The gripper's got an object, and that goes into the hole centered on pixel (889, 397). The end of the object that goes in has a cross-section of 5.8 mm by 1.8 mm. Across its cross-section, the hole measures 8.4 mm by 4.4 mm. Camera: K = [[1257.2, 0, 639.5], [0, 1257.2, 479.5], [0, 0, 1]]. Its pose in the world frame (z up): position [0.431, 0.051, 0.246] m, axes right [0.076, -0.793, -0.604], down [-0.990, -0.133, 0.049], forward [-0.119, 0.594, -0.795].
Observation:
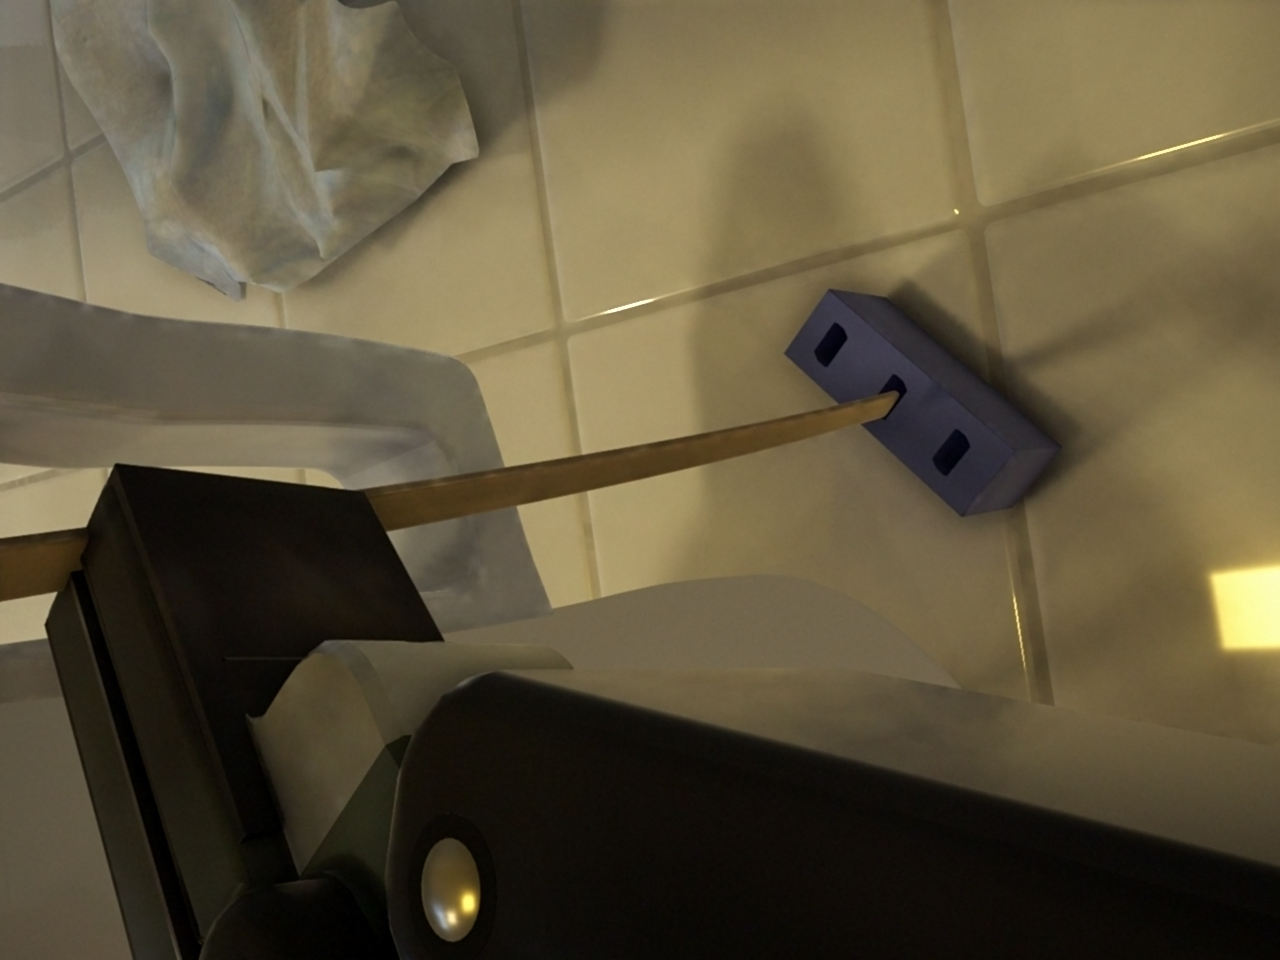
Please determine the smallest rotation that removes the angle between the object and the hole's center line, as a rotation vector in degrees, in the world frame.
[-5, 3, 0]

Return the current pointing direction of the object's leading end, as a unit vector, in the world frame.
[0.06, 0.09, -0.99]

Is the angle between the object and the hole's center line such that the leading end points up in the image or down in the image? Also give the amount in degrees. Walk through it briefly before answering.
Leading end at (890, 403)
50 mm back along its center line: (766, 425)
If it were straight, that would be at (740, 404)
The difference has a component of 21.5 px down in the image
At about 6.76 px/mm, that's 21.5 / 6.76 = 3.2 mm
Its rear end leans asin(3.2 / 50) = 4° that way, so its leading end points up in the image
=> 4° up

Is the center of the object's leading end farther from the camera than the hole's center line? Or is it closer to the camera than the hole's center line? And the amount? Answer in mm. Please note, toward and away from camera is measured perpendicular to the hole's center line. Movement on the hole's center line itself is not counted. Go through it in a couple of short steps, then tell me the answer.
Leading end at (890, 403), hole at (889, 397)
Gap along the axis ≈ 12.2 mm
Pushed straight in, it lands at (919, 403)
Its miss has a component of 30.1 px closer to the camera
Scale that way ≈ 4.86 px/mm
Offset = 30.1 / 4.86 = 6.2 mm
=> 6.2 mm closer

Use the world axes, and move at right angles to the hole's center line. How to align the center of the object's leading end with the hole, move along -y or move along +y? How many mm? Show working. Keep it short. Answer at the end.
Move down in the image ≈ -1.2 mm, along [-1.00, -0.09, 0.00]
Move farther from the camera ≈ 6.2 mm, along [-0.09, 1.00, 0.00]
y: -1.2 × -0.09 + 6.2 × 1.0 = 6.3 mm
=> 6.3 mm +y

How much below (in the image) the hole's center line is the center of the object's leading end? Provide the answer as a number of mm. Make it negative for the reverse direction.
1.2

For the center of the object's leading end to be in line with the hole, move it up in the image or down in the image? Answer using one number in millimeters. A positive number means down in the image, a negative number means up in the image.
-1.2

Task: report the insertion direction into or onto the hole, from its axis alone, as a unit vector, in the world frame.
[0.00, 0.00, -1.00]

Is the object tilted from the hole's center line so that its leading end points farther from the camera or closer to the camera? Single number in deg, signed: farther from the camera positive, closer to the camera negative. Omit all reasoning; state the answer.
5

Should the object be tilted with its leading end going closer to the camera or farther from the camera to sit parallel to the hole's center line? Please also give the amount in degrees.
5° closer

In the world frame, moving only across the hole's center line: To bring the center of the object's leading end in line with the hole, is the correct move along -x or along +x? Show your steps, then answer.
Move down in the image ≈ -1.2 mm, along [-1.00, -0.09, 0.00]
Move farther from the camera ≈ 6.2 mm, along [-0.09, 1.00, 0.00]
x: -1.2 × -1.0 + 6.2 × -0.09 = 0.6 mm
=> +x
